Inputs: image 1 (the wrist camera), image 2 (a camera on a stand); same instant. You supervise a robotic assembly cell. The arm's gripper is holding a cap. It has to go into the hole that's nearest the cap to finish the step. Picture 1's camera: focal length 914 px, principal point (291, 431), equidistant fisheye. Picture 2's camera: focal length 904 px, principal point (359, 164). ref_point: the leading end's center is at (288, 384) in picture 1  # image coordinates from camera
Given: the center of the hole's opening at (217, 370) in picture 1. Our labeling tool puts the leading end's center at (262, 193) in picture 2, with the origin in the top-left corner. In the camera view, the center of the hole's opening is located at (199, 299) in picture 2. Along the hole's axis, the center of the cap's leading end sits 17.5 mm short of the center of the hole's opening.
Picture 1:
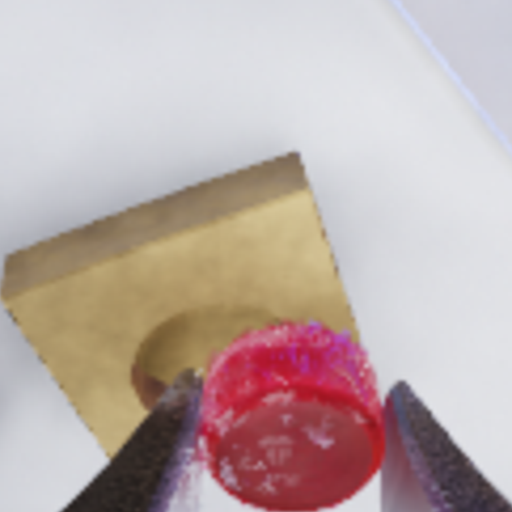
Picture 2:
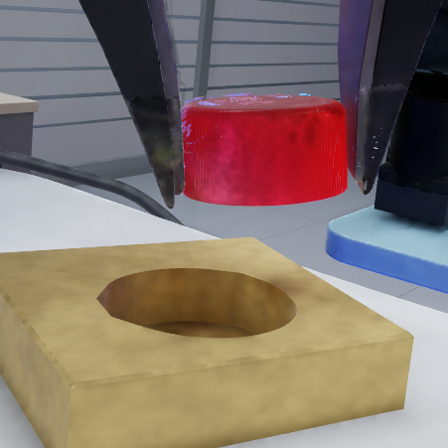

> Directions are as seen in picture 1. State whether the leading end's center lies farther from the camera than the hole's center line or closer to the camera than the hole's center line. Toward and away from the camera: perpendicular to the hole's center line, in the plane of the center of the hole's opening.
Closer
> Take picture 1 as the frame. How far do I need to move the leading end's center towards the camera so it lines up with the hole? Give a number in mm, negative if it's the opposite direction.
-10.3
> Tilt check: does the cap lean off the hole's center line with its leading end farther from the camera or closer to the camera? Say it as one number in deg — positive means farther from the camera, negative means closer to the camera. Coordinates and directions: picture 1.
4.0
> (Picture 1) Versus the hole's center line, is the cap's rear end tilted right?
No
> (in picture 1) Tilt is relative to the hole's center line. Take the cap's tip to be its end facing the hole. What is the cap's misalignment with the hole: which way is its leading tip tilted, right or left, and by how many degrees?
Right, 6.5 degrees
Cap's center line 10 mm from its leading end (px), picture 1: (289, 422)
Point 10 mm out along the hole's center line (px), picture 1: (221, 405)
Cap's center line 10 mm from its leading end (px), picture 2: (260, 142)
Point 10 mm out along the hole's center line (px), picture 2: (204, 246)
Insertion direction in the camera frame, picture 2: [-0.12, 0.97, 0.19]
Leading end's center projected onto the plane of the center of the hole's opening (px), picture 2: (253, 279)
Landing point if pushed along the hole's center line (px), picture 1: (276, 322)
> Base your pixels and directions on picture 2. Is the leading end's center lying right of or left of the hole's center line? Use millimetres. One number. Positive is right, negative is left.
9.6
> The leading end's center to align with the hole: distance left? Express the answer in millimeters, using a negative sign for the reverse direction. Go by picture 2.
9.6
